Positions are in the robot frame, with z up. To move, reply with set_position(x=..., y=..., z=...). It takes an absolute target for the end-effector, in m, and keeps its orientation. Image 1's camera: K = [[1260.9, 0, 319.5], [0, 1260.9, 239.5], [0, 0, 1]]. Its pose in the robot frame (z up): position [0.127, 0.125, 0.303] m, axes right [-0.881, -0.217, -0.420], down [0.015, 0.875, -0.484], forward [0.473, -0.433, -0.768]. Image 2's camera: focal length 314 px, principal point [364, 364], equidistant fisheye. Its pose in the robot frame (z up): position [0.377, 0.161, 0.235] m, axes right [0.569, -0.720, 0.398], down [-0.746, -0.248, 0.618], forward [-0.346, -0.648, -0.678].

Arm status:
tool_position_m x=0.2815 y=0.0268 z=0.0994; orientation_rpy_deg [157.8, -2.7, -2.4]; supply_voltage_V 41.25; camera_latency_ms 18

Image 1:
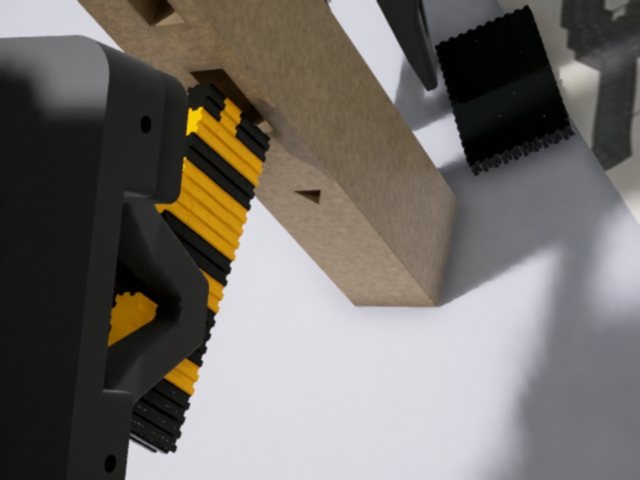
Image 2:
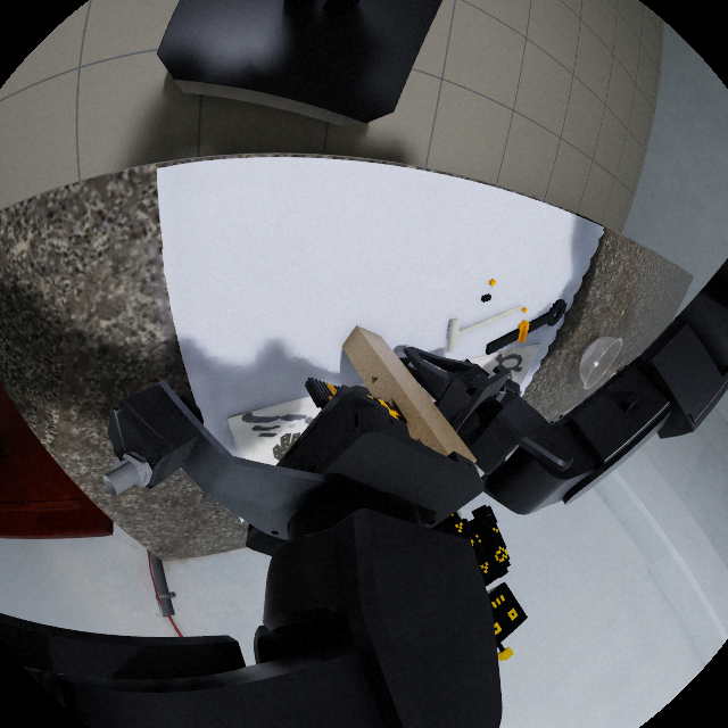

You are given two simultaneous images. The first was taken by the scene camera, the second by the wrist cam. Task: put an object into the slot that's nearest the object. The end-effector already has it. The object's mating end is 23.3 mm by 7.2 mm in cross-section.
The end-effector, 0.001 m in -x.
set_position(x=0.2805, y=0.0268, z=0.0994)
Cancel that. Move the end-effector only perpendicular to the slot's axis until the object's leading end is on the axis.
set_position(x=0.2821, y=0.0268, z=0.0990)
